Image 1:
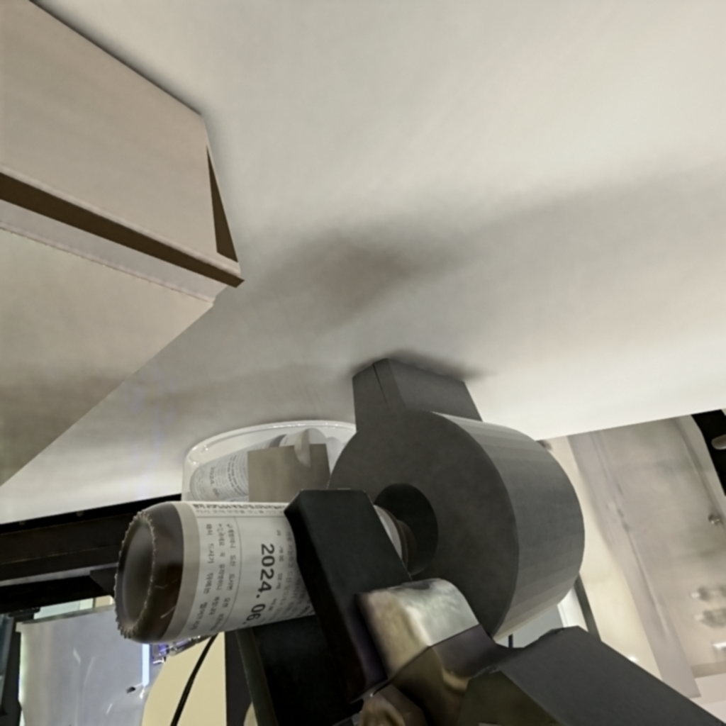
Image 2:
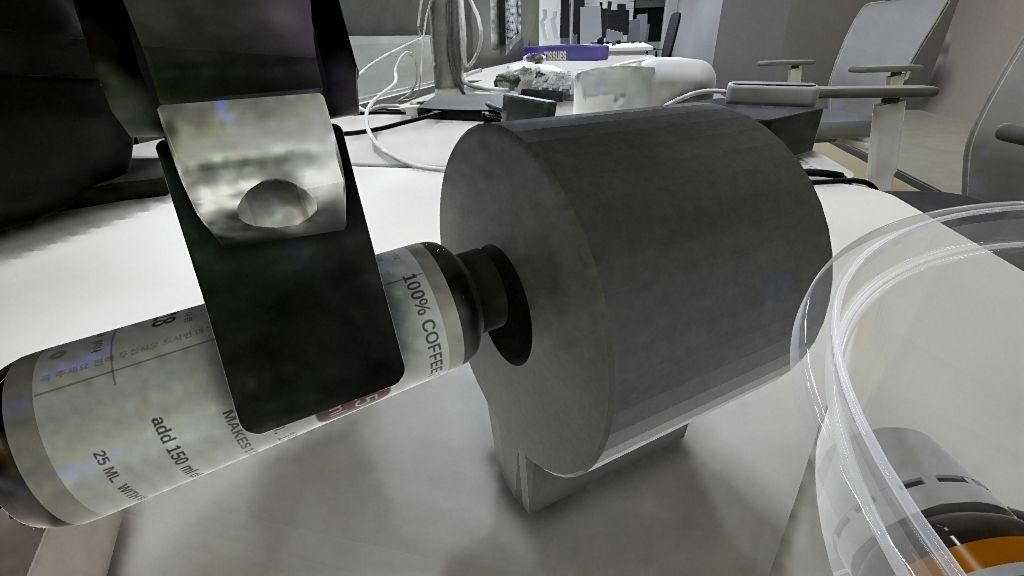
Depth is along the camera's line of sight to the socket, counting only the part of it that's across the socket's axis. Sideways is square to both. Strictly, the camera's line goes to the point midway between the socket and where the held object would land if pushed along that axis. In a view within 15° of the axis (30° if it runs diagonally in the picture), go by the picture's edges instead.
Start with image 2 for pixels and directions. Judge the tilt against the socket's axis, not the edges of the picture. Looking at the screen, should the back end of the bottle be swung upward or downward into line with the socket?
upward

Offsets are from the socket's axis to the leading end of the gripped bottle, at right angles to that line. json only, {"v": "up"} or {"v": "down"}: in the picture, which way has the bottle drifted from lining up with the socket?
{"v": "up"}

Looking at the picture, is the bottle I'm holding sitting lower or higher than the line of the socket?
higher

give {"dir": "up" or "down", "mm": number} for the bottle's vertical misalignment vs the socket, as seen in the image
{"dir": "up", "mm": 4}

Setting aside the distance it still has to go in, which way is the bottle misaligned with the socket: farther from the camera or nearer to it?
Nearer
